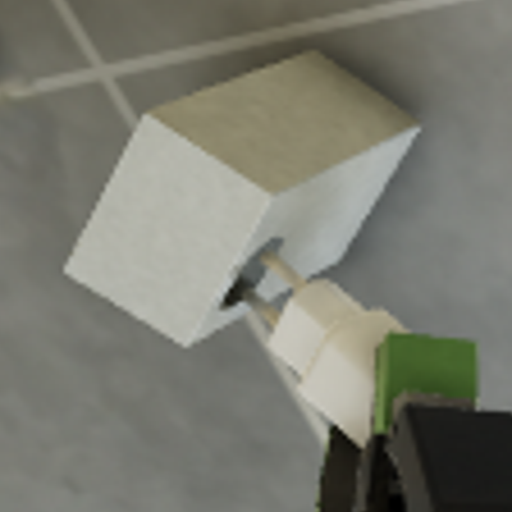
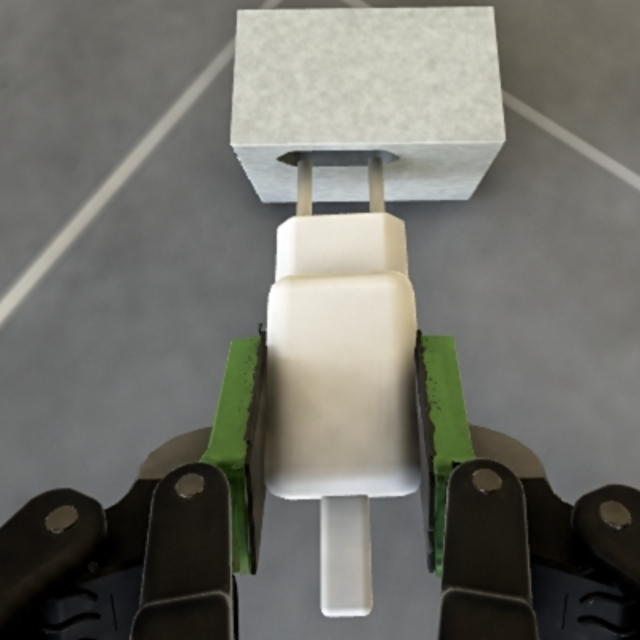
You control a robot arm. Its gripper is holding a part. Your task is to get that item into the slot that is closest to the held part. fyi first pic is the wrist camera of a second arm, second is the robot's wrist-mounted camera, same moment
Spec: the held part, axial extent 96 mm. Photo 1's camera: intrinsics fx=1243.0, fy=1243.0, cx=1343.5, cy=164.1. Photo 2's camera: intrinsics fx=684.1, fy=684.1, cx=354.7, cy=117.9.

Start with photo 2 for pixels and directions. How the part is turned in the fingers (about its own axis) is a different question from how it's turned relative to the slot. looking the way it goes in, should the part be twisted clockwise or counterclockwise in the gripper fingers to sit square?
clockwise

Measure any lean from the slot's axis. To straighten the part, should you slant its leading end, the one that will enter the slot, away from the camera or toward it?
toward

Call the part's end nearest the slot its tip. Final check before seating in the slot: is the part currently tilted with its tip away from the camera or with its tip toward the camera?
It is tilted with its tip 12° away from the camera.

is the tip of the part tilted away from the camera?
yes
